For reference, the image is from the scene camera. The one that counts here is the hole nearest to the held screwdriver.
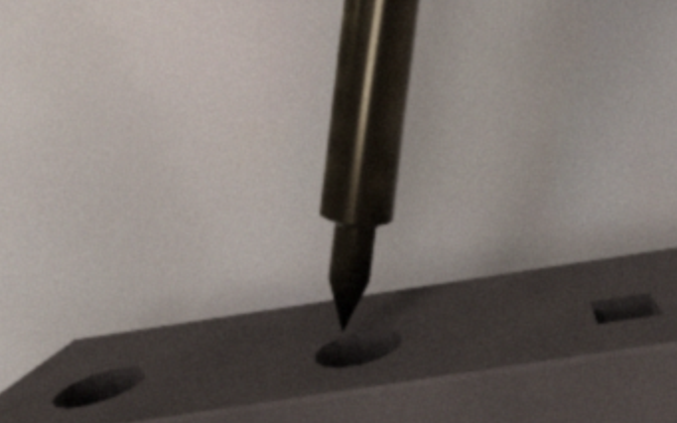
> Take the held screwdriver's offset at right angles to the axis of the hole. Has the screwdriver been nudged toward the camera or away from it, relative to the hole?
Away from it

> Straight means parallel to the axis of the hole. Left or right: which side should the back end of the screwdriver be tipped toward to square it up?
Left

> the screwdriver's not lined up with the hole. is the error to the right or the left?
to the left
